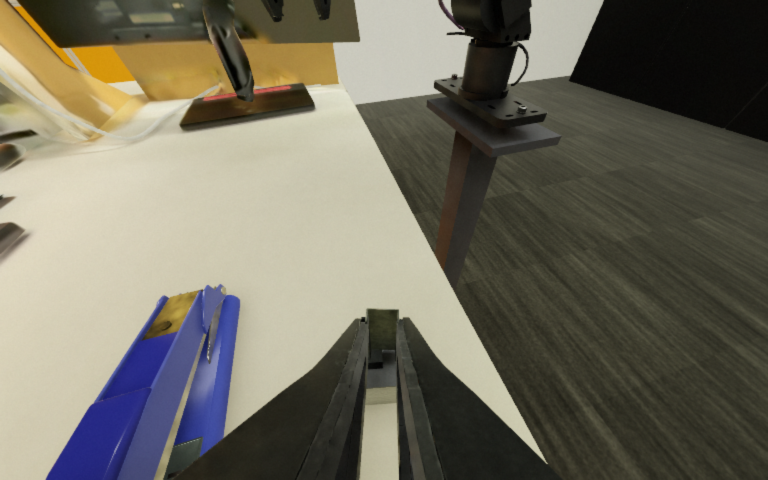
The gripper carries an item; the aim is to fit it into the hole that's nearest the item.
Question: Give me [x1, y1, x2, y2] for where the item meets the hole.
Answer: [310, 260, 450, 400]
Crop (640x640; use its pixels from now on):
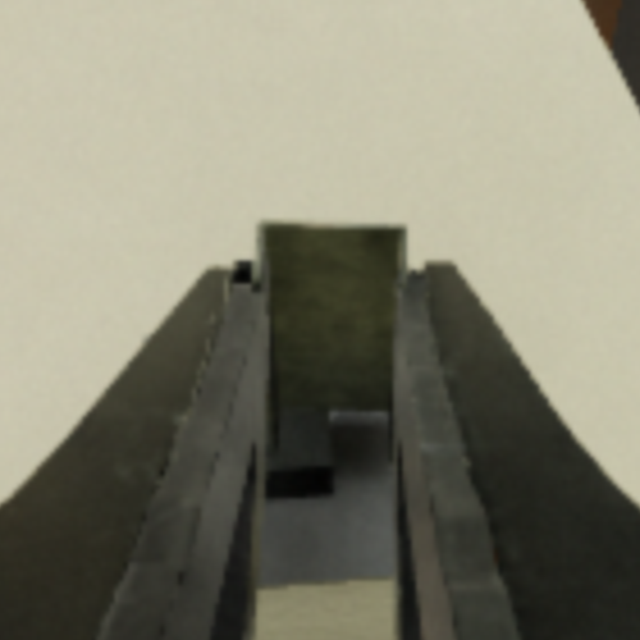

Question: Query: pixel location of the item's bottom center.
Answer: (333, 433)

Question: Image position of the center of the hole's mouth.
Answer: (254, 453)

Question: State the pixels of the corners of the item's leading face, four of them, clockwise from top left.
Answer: (275, 403), (394, 408), (394, 464), (271, 459)

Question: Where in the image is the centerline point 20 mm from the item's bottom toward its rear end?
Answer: (332, 336)

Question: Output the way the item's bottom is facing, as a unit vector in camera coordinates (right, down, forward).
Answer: [0.00, 0.74, 0.67]

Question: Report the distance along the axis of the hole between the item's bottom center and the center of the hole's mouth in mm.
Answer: 3.2 mm

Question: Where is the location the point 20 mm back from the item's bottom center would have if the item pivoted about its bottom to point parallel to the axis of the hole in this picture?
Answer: (324, 353)

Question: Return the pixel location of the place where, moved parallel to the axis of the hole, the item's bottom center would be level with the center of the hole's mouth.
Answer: (335, 444)

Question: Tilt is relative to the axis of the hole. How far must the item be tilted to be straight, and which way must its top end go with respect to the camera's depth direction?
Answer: 4 degrees, top end toward the camera

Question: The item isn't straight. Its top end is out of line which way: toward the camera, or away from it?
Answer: away

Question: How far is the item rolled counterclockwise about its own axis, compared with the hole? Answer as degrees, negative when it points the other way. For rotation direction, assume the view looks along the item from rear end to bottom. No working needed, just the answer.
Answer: -5

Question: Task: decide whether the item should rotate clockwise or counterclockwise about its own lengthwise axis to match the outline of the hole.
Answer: counterclockwise

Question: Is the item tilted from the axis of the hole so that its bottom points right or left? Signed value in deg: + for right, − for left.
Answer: -3
